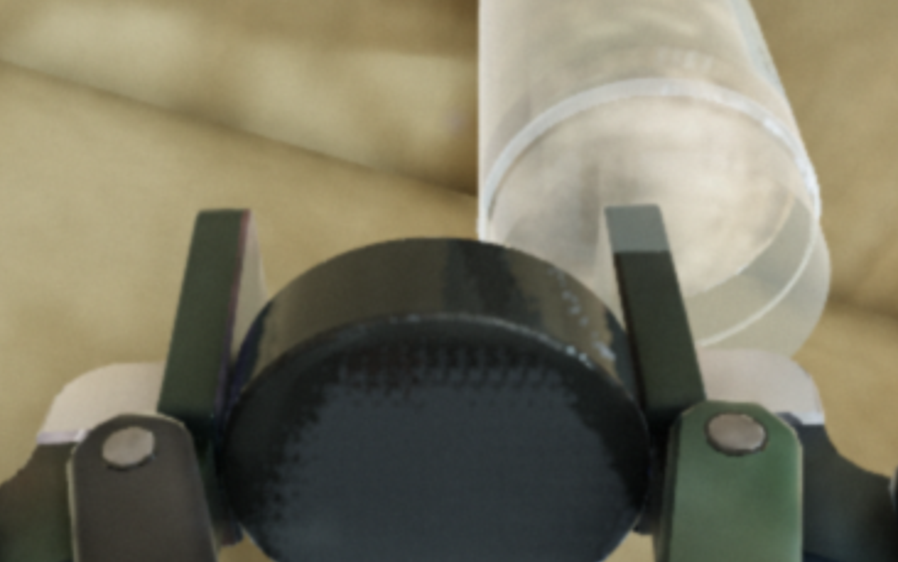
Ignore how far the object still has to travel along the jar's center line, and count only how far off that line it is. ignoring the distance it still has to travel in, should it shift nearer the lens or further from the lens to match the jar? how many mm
nearer the lens, 0.8 mm

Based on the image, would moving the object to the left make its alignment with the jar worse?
Yes

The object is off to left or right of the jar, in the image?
Left
